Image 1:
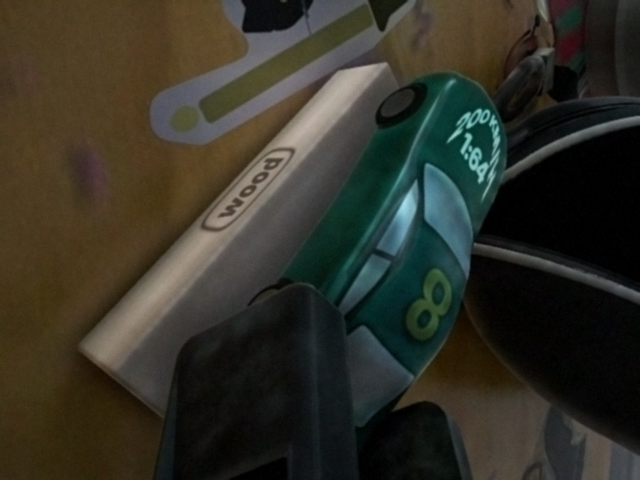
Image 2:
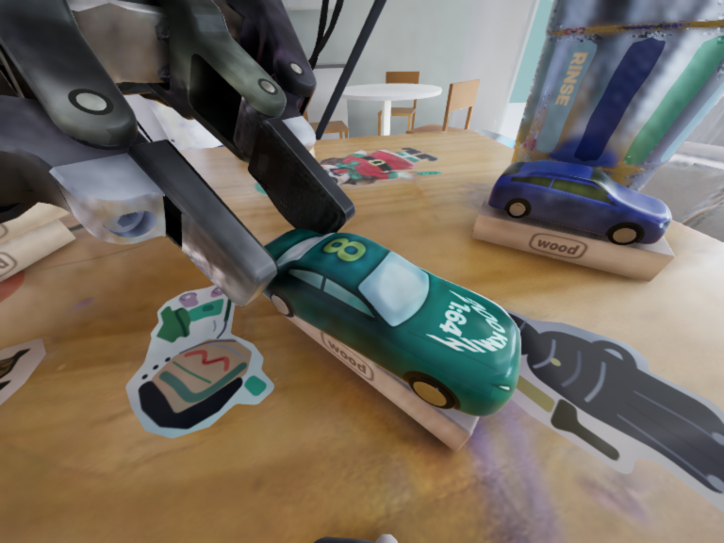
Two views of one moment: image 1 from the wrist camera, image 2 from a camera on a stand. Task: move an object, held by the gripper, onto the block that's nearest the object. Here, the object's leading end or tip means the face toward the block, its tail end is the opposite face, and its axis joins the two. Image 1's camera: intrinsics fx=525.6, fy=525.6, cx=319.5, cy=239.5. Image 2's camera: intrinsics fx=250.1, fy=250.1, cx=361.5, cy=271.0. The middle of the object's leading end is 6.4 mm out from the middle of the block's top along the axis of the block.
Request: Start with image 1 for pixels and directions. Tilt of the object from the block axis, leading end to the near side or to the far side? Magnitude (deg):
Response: 2° to the far side
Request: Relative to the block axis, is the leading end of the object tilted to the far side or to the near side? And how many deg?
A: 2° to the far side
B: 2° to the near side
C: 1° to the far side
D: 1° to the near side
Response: A
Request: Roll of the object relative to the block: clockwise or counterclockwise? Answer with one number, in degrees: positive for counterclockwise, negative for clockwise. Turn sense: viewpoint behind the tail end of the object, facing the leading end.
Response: +6
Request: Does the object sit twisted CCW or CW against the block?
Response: It sits twisted 6° CCW.
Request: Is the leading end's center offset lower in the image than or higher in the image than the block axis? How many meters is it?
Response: 0.000 m
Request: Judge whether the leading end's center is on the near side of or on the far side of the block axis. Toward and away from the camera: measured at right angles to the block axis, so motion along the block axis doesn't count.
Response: Far side
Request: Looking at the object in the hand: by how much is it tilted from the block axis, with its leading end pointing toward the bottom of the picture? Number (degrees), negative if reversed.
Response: +1
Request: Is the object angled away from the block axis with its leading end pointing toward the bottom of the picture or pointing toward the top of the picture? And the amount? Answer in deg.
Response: 1° down
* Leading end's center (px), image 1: (354, 249)
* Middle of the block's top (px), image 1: (308, 239)
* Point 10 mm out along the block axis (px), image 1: (348, 246)
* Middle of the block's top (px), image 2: (369, 316)
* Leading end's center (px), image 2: (368, 317)
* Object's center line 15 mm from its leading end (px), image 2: (369, 278)
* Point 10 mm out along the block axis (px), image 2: (370, 294)
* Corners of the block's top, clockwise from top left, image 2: (267, 286), (317, 253), (506, 356), (471, 437)
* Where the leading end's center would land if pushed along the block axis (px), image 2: (368, 330)
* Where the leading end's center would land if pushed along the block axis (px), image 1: (330, 245)
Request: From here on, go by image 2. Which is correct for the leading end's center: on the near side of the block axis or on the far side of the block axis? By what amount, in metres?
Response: 0.006 m to the near side
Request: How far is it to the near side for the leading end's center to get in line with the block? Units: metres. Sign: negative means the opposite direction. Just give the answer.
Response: -0.006
